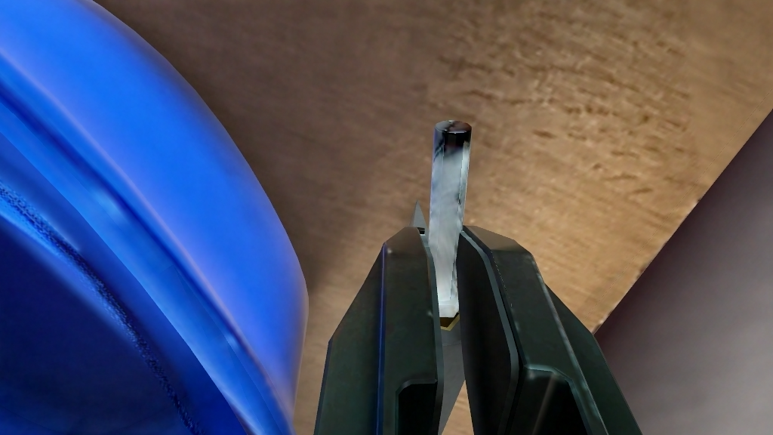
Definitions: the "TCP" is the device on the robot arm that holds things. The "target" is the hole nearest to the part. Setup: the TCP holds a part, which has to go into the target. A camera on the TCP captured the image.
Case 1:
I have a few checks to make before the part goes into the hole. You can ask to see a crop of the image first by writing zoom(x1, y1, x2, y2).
zoom(260, 130, 540, 410)
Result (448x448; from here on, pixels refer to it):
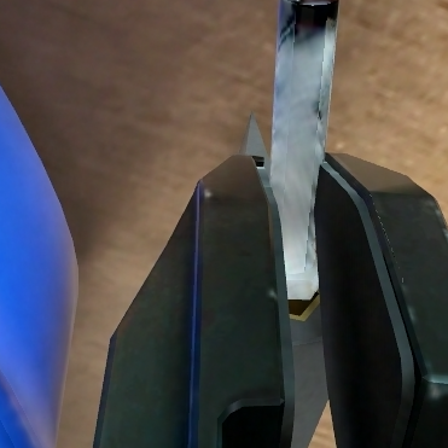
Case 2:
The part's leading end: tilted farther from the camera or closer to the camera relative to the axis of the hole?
farther
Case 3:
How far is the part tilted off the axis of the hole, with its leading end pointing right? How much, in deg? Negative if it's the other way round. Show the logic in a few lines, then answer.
Leading end at (288, 278)
30 mm back along its center line: (301, 110)
If it were straight, that would be at (351, 106)
The difference has a component of 45.4 px left
At about 7.31 px/mm, that's 45.4 / 7.31 = 6.2 mm
Its rear end leans asin(6.2 / 30) = 12° that way, so its leading end points right
Final answer: 12
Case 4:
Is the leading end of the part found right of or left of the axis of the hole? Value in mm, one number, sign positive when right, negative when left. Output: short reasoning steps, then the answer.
Leading end at (288, 278), hole at (272, 283)
Gap along the axis ≈ 1.8 mm
Pushed straight in, it lands at (285, 287)
Its miss has a component of 13.9 px right
Scale that way ≈ 6.43 px/mm
Offset = 13.9 / 6.43 = 2.2 mm
Final answer: 2.2
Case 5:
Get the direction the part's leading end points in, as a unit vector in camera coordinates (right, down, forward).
[0.00, 0.86, 0.52]
